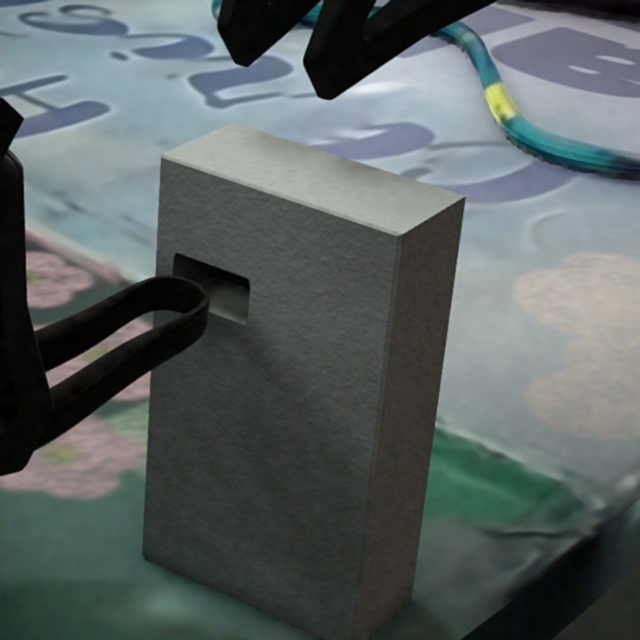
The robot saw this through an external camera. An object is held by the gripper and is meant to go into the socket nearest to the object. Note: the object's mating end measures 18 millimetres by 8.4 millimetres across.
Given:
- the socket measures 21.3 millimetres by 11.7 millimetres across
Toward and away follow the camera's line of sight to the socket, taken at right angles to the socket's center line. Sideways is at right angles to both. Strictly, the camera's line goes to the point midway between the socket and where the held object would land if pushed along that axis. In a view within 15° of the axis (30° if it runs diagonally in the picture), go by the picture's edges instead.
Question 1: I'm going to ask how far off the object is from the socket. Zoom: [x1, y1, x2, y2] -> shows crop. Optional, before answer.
[0, 130, 310, 440]
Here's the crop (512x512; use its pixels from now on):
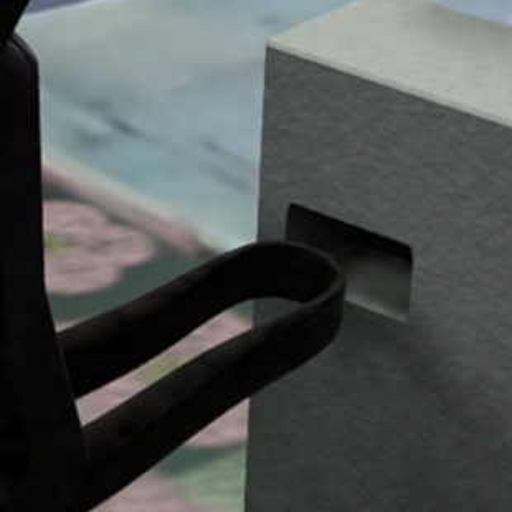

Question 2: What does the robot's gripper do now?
Roll the object 6° counterclockwise, as seen from its back end. Then push it straight in.

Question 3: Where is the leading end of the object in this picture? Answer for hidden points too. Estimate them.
(319, 276)

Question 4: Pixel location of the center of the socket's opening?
(347, 262)

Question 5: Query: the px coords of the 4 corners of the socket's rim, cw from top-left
(287, 200), (414, 246), (408, 324), (283, 276)

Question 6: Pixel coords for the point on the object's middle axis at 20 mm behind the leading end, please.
(228, 327)

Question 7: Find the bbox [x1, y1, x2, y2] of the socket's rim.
[283, 200, 414, 324]

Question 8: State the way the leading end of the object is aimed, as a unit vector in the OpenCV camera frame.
[0.53, -0.34, 0.77]

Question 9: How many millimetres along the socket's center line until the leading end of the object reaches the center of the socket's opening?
6.5 mm

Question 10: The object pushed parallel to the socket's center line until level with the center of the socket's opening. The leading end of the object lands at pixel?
(347, 260)

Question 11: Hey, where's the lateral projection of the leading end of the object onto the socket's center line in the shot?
(319, 277)
